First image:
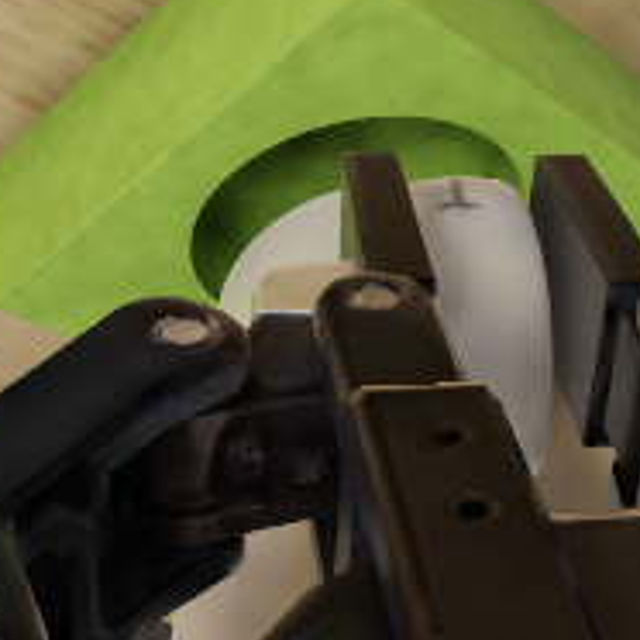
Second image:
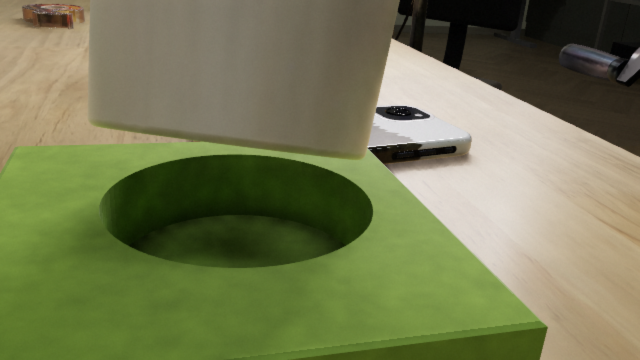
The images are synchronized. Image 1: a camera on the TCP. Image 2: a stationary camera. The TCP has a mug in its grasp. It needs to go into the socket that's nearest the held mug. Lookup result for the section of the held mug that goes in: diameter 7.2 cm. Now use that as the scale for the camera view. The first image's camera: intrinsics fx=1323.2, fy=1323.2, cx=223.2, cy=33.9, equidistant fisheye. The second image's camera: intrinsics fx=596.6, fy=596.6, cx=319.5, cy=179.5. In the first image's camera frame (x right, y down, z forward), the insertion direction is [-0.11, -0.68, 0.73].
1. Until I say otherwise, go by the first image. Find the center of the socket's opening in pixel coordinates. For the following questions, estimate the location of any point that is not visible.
(359, 234)
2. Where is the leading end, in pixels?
(380, 318)
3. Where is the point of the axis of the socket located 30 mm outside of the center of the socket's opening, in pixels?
(386, 350)
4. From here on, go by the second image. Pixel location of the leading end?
(230, 143)
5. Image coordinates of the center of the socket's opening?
(240, 199)
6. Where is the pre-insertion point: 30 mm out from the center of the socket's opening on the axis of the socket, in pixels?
(242, 92)
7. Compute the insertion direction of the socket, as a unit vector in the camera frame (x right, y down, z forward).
[-0.06, 0.92, 0.38]
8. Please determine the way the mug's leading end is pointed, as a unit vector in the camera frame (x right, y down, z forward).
[-0.13, 0.99, 0.05]
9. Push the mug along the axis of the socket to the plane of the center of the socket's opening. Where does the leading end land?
(230, 208)
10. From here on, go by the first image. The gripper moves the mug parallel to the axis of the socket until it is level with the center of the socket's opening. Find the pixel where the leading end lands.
(365, 251)
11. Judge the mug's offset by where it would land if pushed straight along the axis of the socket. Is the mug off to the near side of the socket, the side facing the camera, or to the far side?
far
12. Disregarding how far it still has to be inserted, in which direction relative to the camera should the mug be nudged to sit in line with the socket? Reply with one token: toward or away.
toward
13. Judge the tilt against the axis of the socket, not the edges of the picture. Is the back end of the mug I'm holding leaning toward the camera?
Yes.
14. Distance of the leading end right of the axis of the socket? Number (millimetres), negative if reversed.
0.3
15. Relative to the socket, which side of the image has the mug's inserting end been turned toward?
Right
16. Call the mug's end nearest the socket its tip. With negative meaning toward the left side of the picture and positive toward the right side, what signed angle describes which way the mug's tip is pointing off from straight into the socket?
+3°
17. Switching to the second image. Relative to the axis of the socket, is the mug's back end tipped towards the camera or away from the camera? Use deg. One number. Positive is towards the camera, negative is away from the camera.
-18
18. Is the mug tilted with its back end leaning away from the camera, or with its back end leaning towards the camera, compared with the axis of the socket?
away
